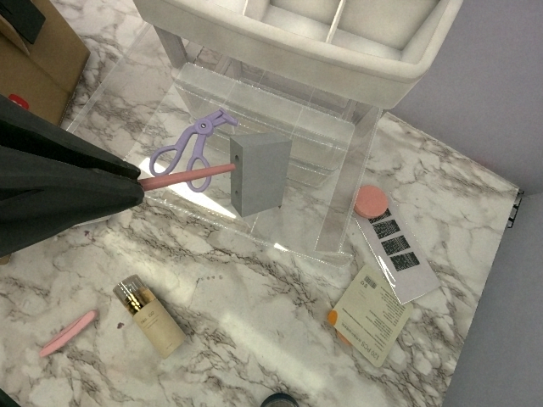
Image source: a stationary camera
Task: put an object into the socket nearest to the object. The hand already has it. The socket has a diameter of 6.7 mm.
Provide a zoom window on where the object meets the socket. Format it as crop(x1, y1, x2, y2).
crop(150, 130, 250, 230)
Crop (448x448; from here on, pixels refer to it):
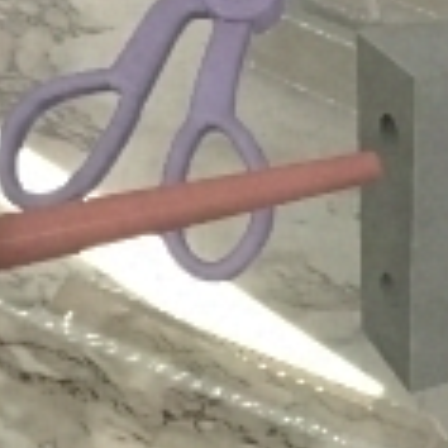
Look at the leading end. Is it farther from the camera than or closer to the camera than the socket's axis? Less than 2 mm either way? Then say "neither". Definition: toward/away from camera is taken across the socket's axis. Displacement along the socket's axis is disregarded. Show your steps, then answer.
Leading end at [377, 165], socket at [389, 135]
Gap along the axis ≈ 5.3 mm
Pushed straight in, it lands at [409, 159]
Its miss has a component of 15.1 px closer to the camera
Scale that way ≈ 2.61 px/mm
Offset = 15.1 / 2.61 = 5.8 mm
Answer: closer
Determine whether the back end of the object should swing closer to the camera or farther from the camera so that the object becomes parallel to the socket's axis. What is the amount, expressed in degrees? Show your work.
If it were straight, the object would be seen about 68° from end-on
It's seen about 68° from end-on
Its back end leans 68 - 68 = 0°
Answer: 0°
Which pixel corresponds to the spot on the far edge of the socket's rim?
[381, 136]
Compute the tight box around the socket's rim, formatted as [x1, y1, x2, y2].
[380, 113, 399, 156]
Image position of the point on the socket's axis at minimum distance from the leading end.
[358, 140]
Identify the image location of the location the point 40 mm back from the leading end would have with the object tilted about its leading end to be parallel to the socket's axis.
[84, 217]
